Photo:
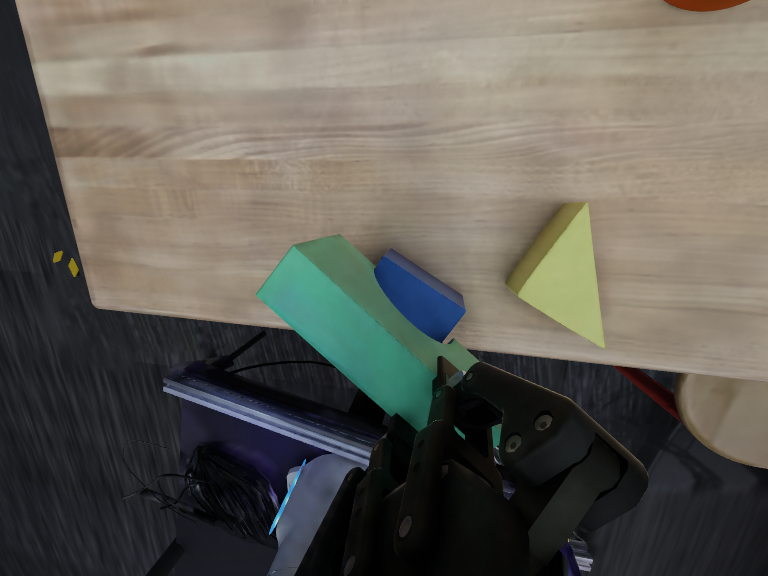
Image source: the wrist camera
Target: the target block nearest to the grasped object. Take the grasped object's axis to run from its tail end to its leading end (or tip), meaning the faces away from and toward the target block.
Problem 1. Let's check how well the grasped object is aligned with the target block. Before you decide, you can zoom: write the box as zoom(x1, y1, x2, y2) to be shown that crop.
zoom(270, 170, 530, 430)
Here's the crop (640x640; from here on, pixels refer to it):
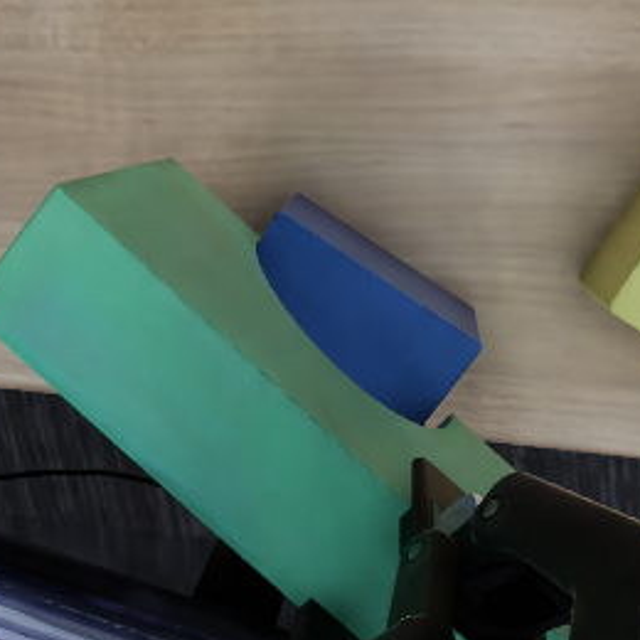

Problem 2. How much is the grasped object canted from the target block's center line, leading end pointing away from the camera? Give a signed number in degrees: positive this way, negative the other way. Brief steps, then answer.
Leading end at (316, 363)
50 mm back along its center line: (289, 432)
If it were straight, that would be at (288, 436)
The difference has a component of 3.7 px toward the camera
At about 3.59 px/mm, that's 3.7 / 3.59 = 1.0 mm
Its tail end leans asin(1.0 / 50) = 1° that way, so its leading end points away from the camera
=> 1

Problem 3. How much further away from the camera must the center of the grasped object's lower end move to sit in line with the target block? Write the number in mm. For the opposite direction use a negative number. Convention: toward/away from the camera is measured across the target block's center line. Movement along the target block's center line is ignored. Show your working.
Leading end at (316, 363), target block at (316, 372)
Gap along the axis ≈ 3.2 mm
Pushed straight on, it lands at (318, 360)
Its miss has a component of 11.9 px toward the camera
Scale that way ≈ 2.91 px/mm
Offset = 11.9 / 2.91 = 4.1 mm
=> 4.1

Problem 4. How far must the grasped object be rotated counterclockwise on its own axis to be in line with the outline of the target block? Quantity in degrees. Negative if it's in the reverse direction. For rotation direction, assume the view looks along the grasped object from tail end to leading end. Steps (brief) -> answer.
Across its leading end, its midline runs from (136, 200) to (493, 523)
Matched to the target block, that would run from (115, 231) to (519, 497)
So it's rolled about 9° clockwise
=> 9

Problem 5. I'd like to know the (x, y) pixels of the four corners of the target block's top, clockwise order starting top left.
(278, 209), (487, 345), (350, 520), (162, 396)

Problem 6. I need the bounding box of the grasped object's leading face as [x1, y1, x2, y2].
[102, 156, 536, 557]

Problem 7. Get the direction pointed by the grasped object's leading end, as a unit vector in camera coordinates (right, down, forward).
[0.18, -0.25, 0.95]

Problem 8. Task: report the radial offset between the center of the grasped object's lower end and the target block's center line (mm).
4.2 mm
